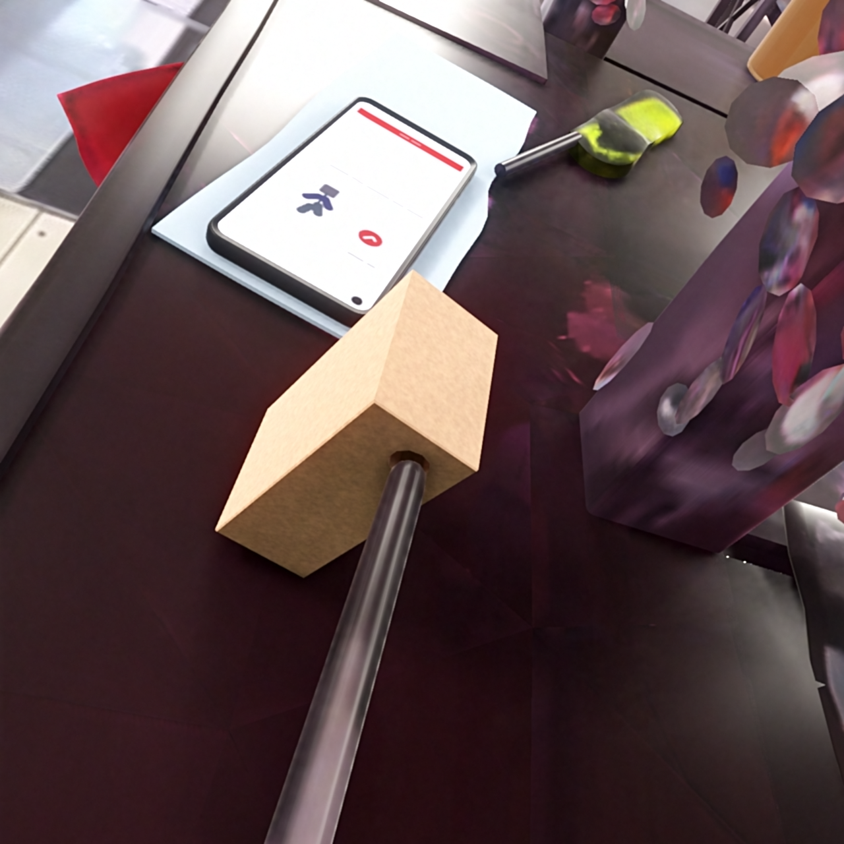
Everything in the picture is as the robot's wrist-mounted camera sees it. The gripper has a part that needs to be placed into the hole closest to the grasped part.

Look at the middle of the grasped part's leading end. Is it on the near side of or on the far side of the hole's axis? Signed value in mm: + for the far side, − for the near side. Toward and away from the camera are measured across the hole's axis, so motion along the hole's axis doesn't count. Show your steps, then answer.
Leading end at [409, 472], hole at [408, 464]
Gap along the axis ≈ 2.1 mm
Pushed straight in, it lands at [411, 465]
Its miss has a component of 0.1 px to the far side
Scale that way ≈ 2.71 px/mm
Offset = 0.1 / 2.71 = 0.0 mm
Final answer: 0.0
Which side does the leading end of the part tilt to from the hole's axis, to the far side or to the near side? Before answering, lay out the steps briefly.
If it were straight, the part would be seen about 52° from end-on
It's seen about 40° from end-on
Its back end leans 52 - 40 = 12° to the near side, so its leading end points to the far side
Final answer: Far side
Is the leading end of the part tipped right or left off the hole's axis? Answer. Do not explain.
Right
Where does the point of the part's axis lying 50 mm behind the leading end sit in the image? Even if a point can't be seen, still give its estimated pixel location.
[356, 648]
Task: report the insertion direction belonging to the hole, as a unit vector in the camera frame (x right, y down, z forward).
[0.16, -0.72, 0.67]
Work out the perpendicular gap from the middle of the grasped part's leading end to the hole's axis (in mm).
0.6 mm
